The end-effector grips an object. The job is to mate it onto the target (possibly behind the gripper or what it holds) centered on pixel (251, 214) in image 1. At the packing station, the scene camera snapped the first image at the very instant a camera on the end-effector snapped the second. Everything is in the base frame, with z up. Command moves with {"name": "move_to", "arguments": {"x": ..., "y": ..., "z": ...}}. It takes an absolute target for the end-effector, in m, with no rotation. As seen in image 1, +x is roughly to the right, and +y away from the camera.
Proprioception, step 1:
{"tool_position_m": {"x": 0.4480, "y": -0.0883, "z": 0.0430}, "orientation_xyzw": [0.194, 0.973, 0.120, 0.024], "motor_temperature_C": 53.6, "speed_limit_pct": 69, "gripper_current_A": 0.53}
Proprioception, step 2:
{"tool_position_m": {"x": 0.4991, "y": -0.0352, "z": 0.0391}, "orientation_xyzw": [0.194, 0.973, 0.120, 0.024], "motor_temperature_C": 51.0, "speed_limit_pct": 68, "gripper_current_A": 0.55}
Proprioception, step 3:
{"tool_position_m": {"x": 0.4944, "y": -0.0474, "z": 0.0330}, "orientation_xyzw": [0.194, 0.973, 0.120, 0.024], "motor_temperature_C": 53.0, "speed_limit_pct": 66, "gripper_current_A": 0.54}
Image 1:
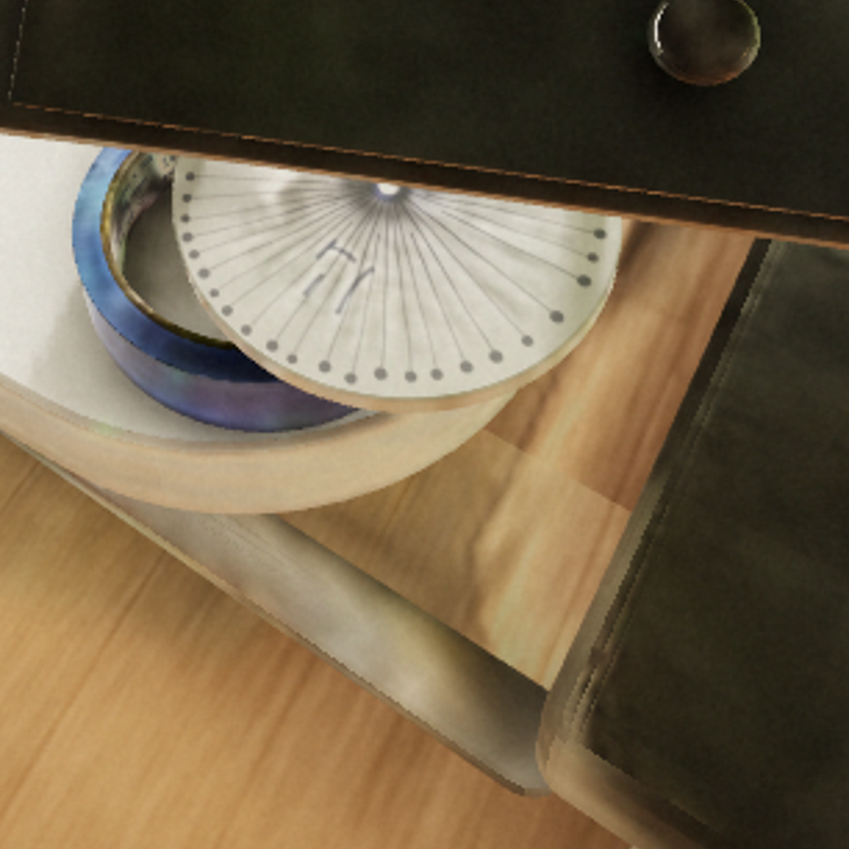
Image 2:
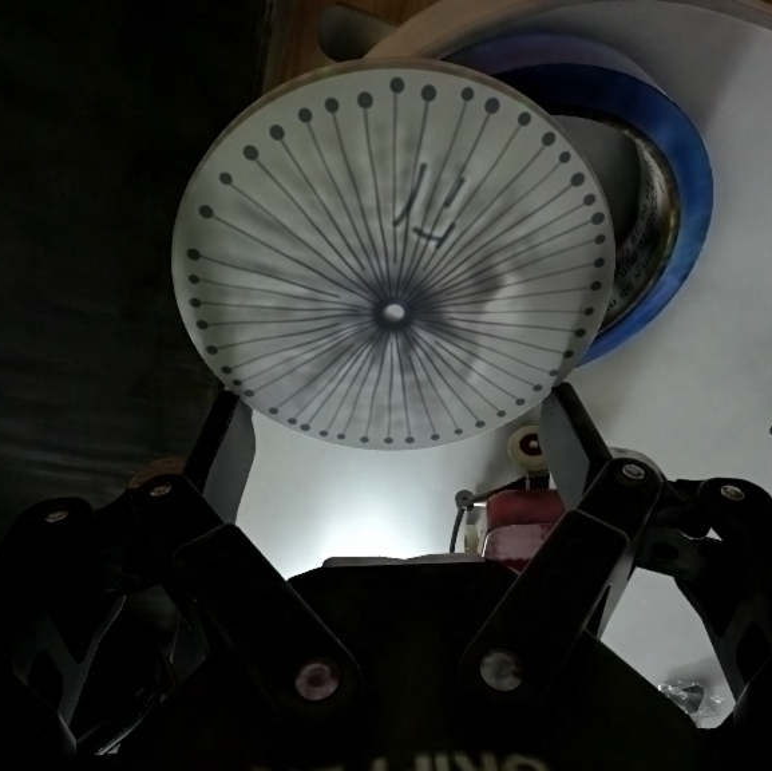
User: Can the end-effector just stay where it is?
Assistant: {"name": "move_to", "arguments": {"x": 0.4944, "y": -0.0474, "z": 0.0330}}
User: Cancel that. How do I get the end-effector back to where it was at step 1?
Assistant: {"name": "move_to", "arguments": {"x": 0.4480, "y": -0.0883, "z": 0.0430}}
